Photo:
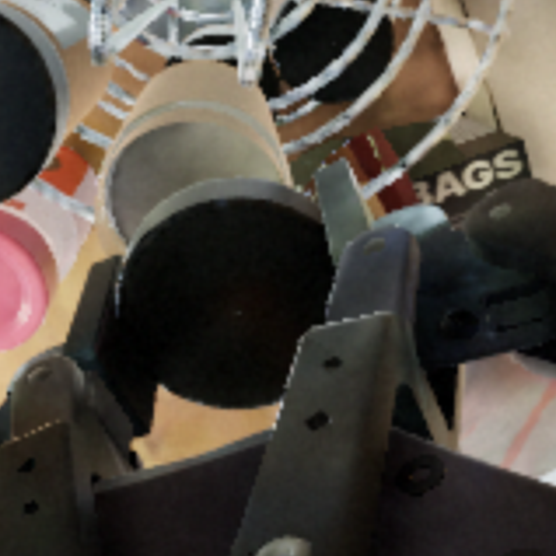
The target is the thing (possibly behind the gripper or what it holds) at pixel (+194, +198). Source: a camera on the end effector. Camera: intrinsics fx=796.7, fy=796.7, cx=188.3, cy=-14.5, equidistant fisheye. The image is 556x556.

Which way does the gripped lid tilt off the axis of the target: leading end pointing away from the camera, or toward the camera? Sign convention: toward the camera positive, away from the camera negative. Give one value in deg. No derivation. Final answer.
2.8
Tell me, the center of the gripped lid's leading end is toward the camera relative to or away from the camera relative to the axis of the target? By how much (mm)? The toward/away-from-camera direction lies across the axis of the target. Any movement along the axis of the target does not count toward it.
away, 10.5 mm
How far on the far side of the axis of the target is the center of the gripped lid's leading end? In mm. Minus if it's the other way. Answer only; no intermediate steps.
10.5
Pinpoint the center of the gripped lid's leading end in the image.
[238, 283]
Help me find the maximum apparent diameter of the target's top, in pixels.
171 px
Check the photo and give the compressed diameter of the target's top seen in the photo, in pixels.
160 px
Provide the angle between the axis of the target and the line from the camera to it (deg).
17.4°
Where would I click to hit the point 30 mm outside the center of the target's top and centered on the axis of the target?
[188, 246]
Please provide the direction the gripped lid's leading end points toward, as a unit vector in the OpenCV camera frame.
[0.06, -0.08, 0.99]
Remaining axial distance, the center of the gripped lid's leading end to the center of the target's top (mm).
Can't tell exactly at this size: roughly 14 to 33 mm. A closer look would settle it.
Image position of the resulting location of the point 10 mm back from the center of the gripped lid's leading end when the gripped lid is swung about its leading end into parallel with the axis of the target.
[239, 304]
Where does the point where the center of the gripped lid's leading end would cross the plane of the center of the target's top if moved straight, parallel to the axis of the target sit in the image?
[236, 243]
